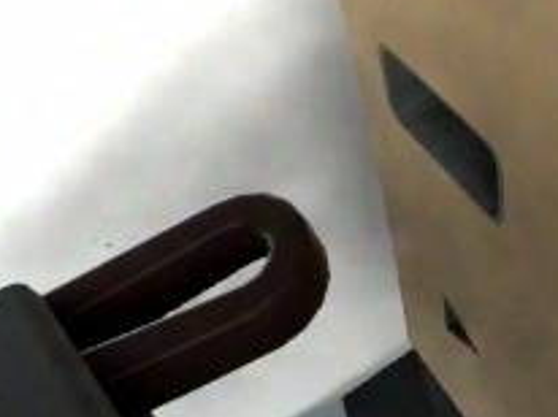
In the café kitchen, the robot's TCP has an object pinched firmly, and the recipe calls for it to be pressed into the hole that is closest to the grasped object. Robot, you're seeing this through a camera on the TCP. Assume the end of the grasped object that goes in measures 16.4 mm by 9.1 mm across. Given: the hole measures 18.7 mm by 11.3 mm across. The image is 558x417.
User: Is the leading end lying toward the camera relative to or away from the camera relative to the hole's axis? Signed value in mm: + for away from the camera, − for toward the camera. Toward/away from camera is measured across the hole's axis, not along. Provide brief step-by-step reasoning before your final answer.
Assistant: Leading end at [317, 235], hole at [440, 132]
Gap along the axis ≈ 15.6 mm
Pushed straight in, it lands at [439, 157]
Its miss has a component of 13.5 px away from the camera
Scale that way ≈ 3.22 px/mm
Offset = 13.5 / 3.22 = 4.2 mm
Answer: 4.2
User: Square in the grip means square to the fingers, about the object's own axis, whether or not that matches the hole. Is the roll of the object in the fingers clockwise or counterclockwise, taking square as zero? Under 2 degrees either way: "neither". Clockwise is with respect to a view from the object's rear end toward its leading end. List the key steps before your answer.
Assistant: Across its leading end, its midline runs from [304, 206] to [330, 266]
Square in the fingers, that would run from [302, 203] to [332, 269]
So it's rolled about 6° counterclockwise
Answer: counterclockwise
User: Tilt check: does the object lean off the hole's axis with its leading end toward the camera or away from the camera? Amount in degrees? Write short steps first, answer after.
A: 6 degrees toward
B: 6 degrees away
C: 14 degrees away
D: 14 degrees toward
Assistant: If it were straight, the object would be seen about 80° from end-on
It's seen about 94° from end-on
Its rear end leans 94 - 80 = 14° away from the camera, so its leading end points toward the camera
Answer: D
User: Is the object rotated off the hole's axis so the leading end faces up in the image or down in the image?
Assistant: down
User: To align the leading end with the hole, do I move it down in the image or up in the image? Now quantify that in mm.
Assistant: up, 2.1 mm
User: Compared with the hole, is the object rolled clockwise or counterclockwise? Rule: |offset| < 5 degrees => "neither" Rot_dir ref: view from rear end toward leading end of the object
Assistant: counterclockwise
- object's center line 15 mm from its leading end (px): [190, 302]
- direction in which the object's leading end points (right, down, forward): [0.82, -0.47, -0.32]
